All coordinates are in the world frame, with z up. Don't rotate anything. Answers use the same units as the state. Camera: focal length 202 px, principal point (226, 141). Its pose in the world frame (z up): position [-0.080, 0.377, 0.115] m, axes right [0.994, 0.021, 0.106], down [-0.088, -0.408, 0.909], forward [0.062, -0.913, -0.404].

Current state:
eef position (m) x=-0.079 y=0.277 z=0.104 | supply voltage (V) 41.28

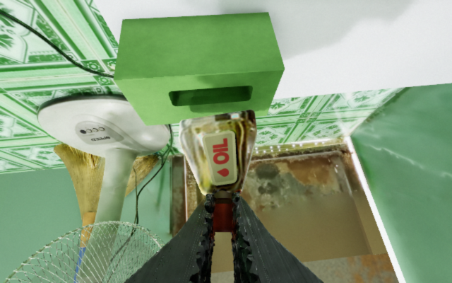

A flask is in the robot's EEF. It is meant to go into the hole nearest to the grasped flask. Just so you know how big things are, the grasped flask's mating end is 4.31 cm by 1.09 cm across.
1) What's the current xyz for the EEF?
x=-0.079 y=0.277 z=0.104
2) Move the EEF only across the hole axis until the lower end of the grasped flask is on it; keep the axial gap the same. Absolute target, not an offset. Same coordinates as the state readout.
x=-0.081 y=0.283 z=0.104
